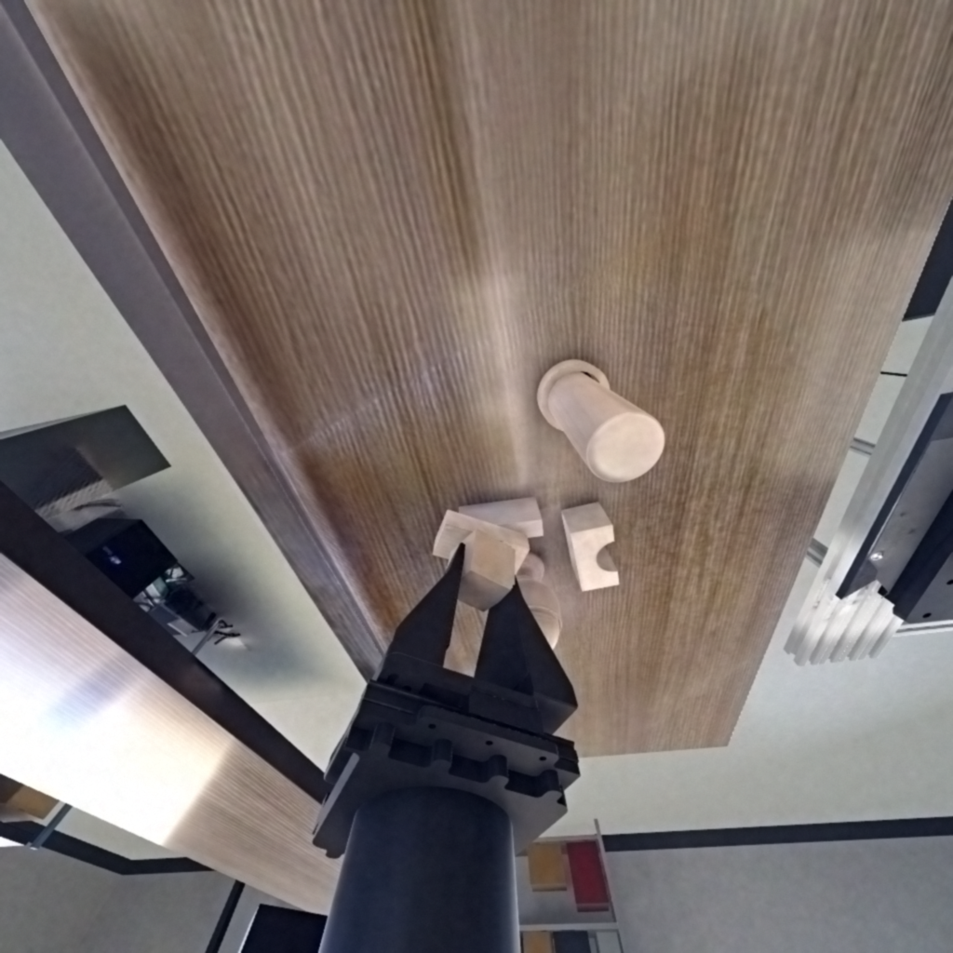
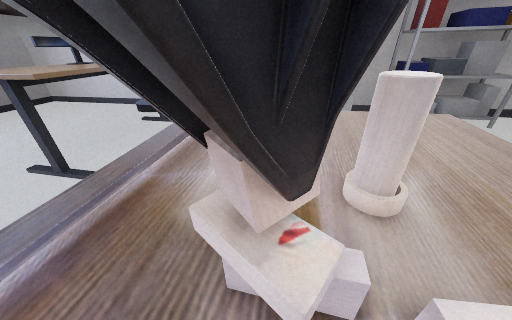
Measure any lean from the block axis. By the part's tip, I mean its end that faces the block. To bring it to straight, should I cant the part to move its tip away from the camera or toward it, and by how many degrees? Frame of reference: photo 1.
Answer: Tip away from the camera, 6°
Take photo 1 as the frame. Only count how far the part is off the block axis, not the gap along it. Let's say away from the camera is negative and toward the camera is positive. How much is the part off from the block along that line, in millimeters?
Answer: +9.4 mm
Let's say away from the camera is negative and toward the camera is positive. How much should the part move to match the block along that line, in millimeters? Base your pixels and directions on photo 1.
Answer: -9.4 mm
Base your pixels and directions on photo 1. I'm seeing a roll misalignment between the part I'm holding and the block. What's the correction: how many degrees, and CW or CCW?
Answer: 12° CCW
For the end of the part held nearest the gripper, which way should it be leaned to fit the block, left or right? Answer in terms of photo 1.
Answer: right
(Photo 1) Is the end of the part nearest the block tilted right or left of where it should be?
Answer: right
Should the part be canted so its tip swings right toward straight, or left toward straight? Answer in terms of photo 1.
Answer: Left
